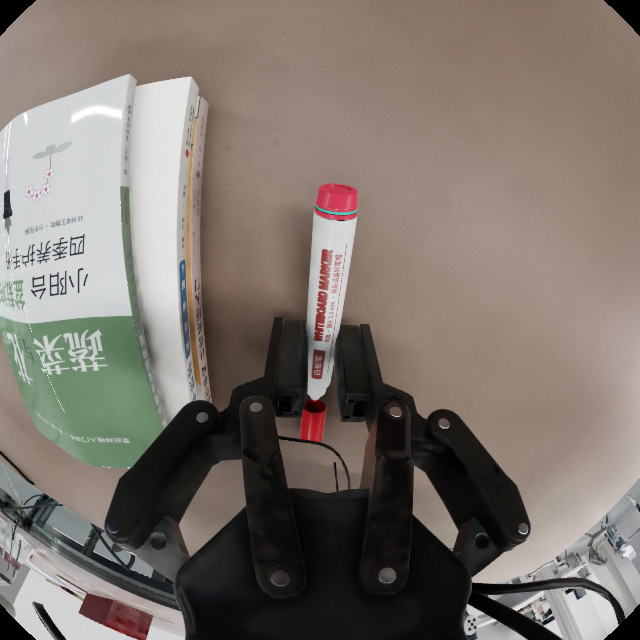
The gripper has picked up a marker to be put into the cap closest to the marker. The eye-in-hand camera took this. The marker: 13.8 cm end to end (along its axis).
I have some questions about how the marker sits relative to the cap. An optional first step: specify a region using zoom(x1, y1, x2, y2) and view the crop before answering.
zoom(250, 340, 350, 440)
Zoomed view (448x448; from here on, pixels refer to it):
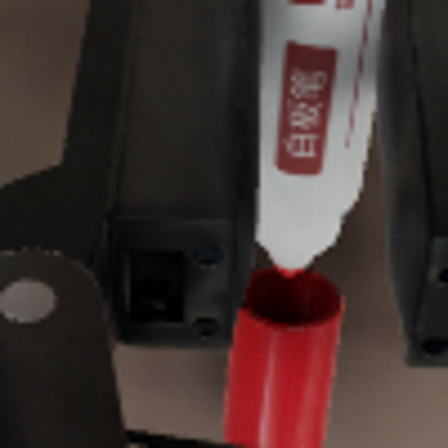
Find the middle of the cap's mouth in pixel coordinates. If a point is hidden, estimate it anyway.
(289, 297)
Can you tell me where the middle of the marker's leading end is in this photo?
(289, 272)
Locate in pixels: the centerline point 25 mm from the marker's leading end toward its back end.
(300, 174)
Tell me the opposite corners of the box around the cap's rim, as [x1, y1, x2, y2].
[244, 270, 333, 325]
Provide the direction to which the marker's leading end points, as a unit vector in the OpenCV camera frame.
[-0.08, 0.74, 0.67]
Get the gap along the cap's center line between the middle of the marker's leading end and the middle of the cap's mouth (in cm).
0.50 cm
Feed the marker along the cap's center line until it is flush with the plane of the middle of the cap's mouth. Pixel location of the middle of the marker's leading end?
(286, 299)
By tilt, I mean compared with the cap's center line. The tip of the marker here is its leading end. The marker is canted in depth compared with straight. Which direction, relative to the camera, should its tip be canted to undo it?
Toward the camera
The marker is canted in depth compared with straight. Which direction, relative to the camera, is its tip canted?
Away from the camera
